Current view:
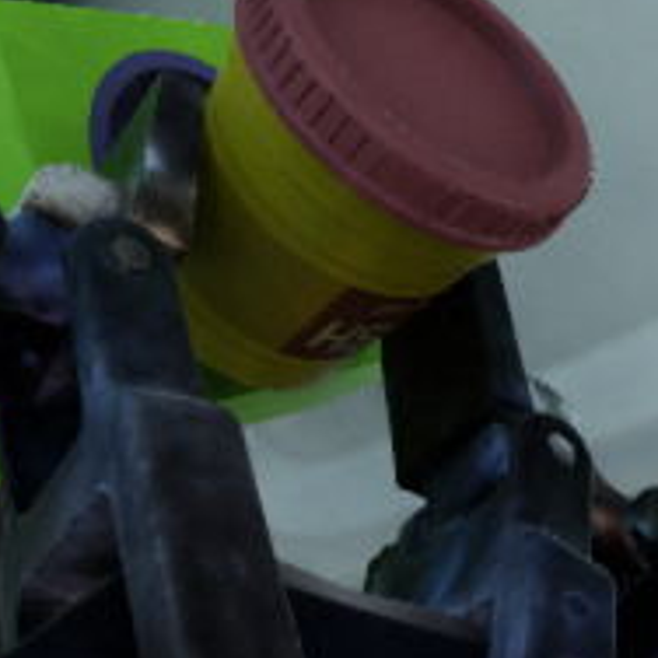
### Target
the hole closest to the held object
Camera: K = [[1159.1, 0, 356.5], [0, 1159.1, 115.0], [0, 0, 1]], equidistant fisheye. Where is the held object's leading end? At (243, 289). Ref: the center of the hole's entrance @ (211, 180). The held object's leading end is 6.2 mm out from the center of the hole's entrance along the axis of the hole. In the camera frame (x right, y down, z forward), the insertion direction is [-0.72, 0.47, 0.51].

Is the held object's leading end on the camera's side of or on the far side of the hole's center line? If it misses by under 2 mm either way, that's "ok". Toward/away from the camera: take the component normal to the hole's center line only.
Camera's side
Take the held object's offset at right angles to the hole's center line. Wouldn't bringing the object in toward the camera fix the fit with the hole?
No
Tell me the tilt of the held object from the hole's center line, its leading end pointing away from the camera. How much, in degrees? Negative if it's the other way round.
1
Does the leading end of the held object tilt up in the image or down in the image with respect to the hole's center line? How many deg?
15° down
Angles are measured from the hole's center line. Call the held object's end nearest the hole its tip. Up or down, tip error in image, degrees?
Down 15°
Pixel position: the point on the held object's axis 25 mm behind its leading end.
(332, 184)
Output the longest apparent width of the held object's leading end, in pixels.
242
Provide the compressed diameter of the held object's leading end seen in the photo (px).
157
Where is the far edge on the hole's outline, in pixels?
(276, 144)
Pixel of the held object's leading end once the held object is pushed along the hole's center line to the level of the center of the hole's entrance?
(217, 304)
